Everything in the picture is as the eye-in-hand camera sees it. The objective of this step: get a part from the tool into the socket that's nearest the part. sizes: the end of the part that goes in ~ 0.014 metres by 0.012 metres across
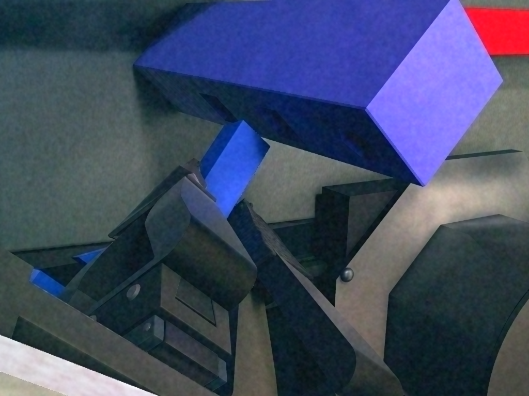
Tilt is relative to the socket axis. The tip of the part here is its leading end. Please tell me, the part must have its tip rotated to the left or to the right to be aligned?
To the right.

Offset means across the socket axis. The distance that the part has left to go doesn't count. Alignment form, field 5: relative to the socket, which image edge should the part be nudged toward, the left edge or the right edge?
Right edge

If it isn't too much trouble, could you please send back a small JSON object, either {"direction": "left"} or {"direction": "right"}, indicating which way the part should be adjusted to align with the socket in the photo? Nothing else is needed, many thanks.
{"direction": "right"}

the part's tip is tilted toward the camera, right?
no

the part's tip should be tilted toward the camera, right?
yes

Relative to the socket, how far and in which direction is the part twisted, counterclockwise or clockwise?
It's twisted 9° counterclockwise.
